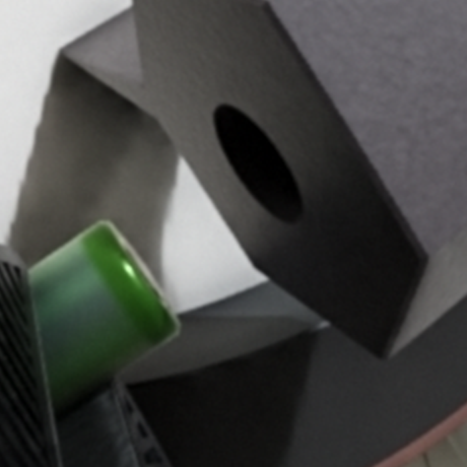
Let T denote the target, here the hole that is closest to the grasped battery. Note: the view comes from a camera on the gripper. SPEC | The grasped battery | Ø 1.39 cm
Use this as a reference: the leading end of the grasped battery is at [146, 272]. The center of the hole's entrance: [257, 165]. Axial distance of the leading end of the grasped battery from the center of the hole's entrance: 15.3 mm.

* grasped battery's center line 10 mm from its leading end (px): [66, 326]
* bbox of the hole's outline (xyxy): [213, 104, 303, 224]
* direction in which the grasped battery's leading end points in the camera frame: [0.82, -0.57, 0.03]
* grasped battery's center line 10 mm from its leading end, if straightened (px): [65, 327]
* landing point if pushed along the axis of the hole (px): [263, 191]
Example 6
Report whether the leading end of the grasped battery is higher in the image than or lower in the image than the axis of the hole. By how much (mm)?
lower, 2.6 mm
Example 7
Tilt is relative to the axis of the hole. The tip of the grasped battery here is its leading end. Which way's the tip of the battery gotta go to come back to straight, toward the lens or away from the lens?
Away
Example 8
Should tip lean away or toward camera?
away
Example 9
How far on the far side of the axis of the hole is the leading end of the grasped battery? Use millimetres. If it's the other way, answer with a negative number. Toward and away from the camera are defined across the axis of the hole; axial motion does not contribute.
3.0
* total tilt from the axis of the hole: 14°
